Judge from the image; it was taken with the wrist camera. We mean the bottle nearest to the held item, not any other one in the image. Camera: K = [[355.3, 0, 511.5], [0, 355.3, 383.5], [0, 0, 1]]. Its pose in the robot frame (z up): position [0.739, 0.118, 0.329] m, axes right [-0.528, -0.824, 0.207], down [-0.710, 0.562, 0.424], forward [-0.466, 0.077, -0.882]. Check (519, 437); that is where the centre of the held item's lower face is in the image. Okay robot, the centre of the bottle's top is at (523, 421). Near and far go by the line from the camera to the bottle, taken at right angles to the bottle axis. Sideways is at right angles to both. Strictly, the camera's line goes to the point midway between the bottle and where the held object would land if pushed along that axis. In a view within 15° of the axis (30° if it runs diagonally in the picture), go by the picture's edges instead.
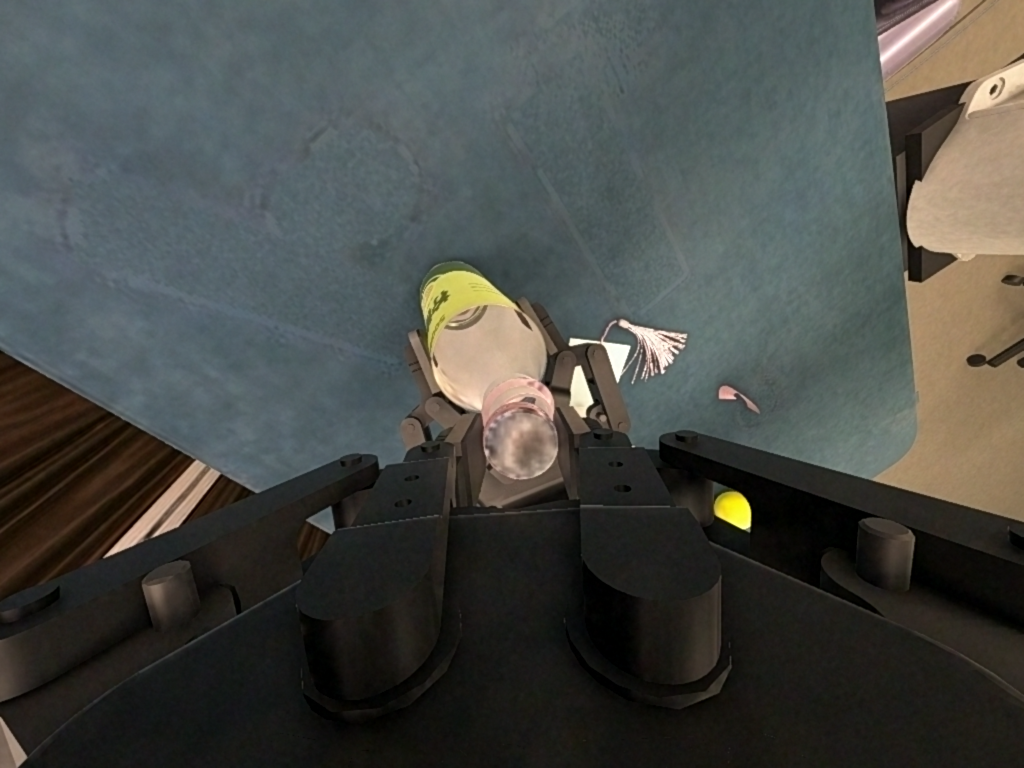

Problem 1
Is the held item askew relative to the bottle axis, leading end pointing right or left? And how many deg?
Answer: 7° right

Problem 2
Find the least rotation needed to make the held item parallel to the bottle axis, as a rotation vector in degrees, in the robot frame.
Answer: [2, -20, 0]

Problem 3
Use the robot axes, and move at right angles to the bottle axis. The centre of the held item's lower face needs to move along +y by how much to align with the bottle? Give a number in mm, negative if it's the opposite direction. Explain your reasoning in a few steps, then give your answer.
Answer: Move right ≈ 3.9 mm, along [-0.21, -0.98, 0.00]
Move to the far side ≈ -1.9 mm, along [-0.98, 0.21, 0.00]
y: 3.9 × -0.98 + -1.9 × 0.21 = -4.2 mm
Answer: -4.2

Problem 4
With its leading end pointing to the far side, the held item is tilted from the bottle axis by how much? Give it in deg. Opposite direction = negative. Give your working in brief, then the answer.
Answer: Leading end at (519, 437)
10 mm back along its center line: (519, 446)
If it were straight, that would be at (525, 452)
The difference has a component of 7.3 px to the near side
At about 2.21 px/mm, that's 7.3 / 2.21 = 3.3 mm
Its tail end leans asin(3.3 / 10) = 19° that way, so its leading end points to the far side
Answer: 19

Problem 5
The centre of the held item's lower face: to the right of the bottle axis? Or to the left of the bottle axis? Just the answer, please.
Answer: left

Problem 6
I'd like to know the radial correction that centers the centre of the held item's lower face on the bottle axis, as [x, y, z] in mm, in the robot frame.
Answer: [1.0, -4.2, 0.0]

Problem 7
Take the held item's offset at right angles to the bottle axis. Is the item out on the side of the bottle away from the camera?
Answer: Yes

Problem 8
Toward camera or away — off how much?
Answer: 1.9 mm away from the camera.
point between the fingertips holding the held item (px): (519, 441)
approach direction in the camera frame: [-0.21, -0.42, 0.88]
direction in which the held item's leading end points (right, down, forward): [0.02, -0.17, 0.98]
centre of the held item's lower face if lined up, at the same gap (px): (527, 429)
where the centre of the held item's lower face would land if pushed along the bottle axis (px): (516, 428)
